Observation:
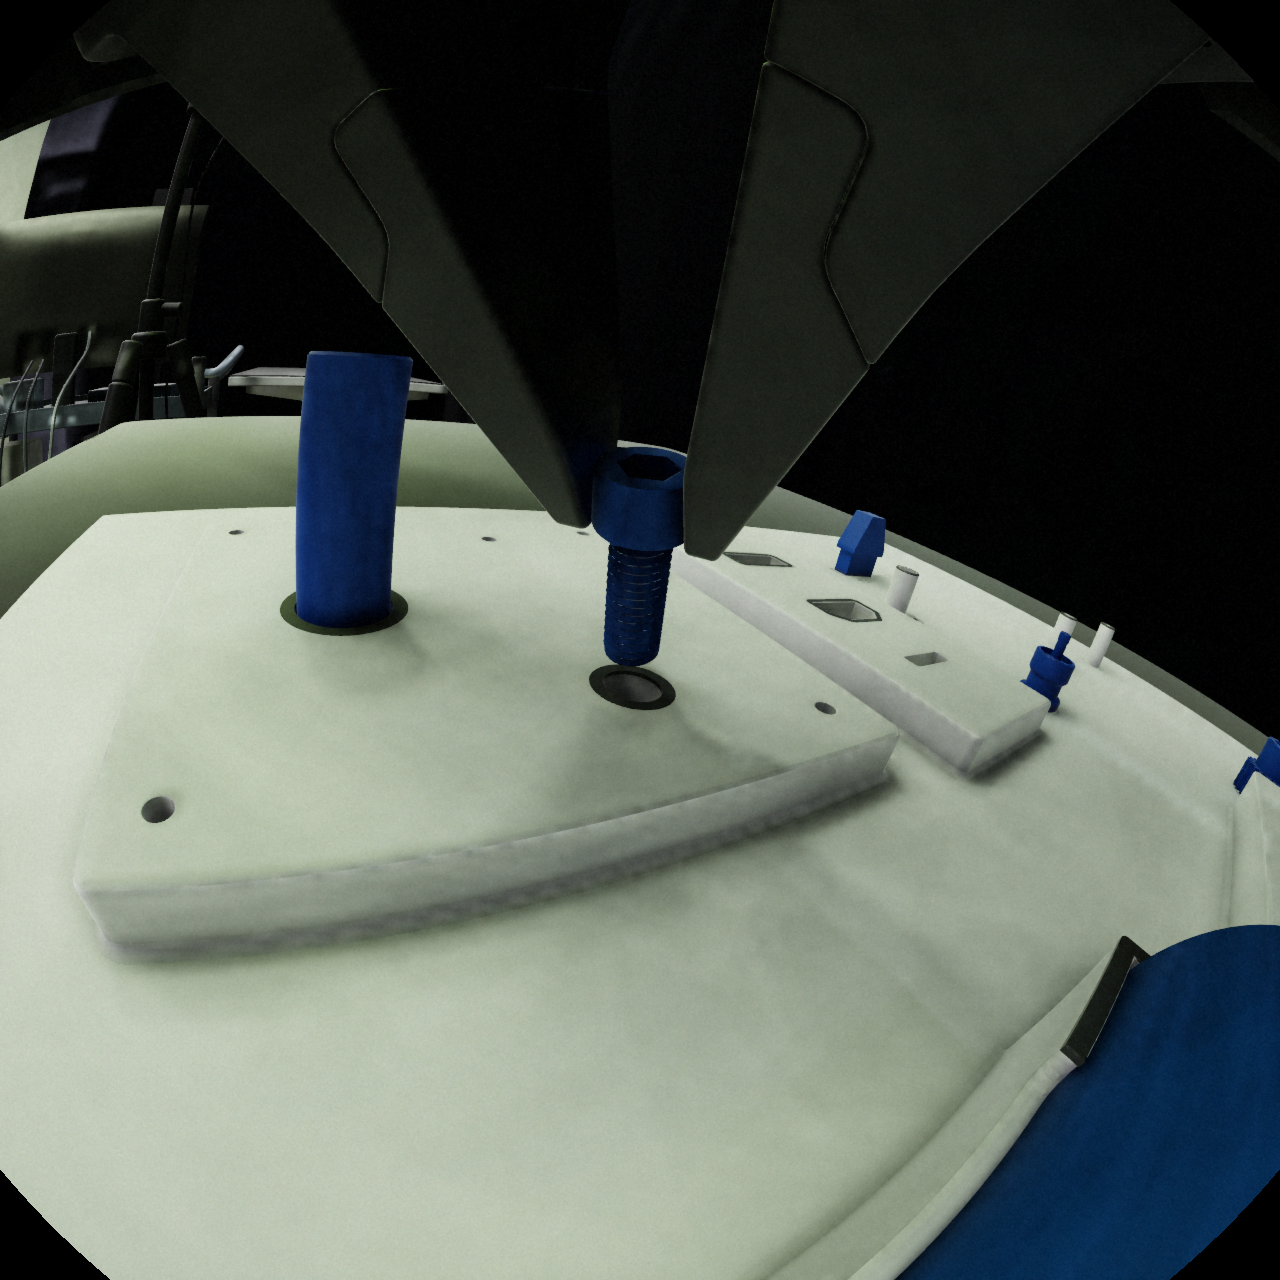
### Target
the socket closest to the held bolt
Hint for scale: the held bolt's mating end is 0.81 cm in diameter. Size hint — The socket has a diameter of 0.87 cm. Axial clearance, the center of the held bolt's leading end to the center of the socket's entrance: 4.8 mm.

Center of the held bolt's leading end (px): (631, 647)
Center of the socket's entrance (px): (632, 685)
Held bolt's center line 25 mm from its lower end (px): (646, 491)
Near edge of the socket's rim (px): (629, 700)
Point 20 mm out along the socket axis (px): (662, 554)
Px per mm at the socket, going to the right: 6.9
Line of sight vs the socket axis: 62 degrees
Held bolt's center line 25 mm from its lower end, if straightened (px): (669, 477)
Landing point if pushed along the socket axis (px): (625, 676)
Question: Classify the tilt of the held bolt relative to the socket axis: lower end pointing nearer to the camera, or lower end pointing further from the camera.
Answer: Further
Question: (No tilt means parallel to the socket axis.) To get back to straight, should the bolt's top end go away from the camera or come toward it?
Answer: Away
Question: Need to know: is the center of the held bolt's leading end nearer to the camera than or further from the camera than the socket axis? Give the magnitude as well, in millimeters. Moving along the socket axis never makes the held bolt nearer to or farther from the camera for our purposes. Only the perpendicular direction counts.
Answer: Further, 2 mm
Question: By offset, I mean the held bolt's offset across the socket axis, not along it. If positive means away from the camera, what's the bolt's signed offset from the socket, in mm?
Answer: +2 mm
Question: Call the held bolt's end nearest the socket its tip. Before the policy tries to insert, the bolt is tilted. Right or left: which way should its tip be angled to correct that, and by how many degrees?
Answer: Left, 5 degrees
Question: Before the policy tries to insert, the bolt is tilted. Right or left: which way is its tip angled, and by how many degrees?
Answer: Right, 5 degrees
